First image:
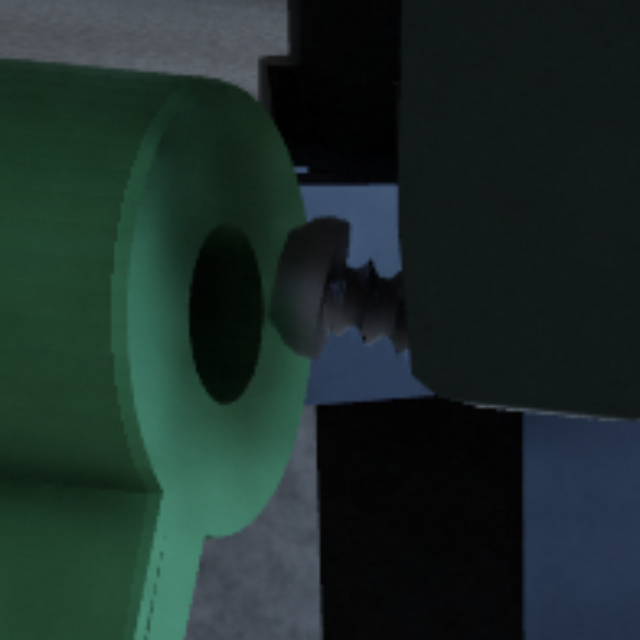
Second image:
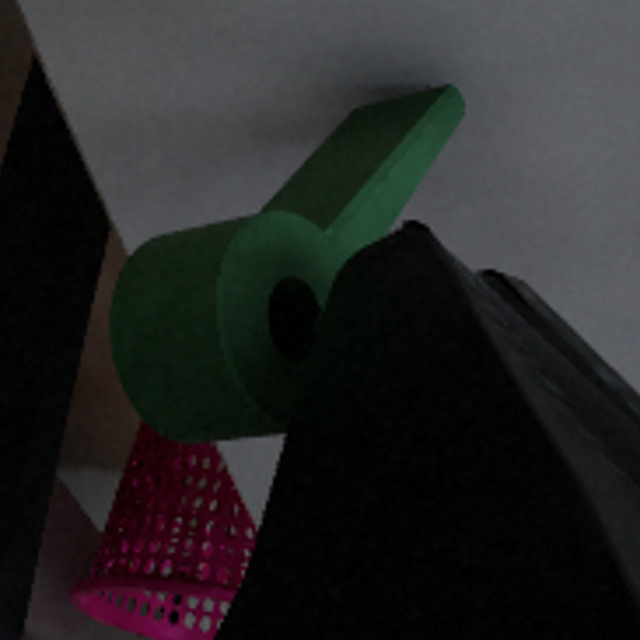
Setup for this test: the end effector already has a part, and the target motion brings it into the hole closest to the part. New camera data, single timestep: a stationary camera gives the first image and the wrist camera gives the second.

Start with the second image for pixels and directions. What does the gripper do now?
Swing the part's tail end 17.7° down in the image and 5.0° away from the camera, pivoting on its leading end. Shift the part 2.7 mm up in the image. Then slide it straight in.

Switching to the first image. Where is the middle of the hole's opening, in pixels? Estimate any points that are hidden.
(227, 314)

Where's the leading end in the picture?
(280, 275)

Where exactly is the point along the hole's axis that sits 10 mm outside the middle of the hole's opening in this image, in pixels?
(442, 336)

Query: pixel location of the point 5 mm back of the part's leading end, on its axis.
(394, 309)

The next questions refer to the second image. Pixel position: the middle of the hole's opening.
(295, 320)

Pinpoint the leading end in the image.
(331, 344)

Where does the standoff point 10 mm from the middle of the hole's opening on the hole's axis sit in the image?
(385, 305)

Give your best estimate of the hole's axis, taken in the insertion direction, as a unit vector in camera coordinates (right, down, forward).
[-0.86, 0.15, 0.49]

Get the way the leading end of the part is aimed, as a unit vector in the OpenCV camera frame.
[-0.72, 0.44, 0.53]

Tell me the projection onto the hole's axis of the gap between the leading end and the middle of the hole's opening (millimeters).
3.2 mm

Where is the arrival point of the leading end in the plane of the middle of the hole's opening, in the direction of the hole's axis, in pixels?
(303, 348)

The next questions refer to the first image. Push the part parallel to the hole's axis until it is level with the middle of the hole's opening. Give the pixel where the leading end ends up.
(209, 268)
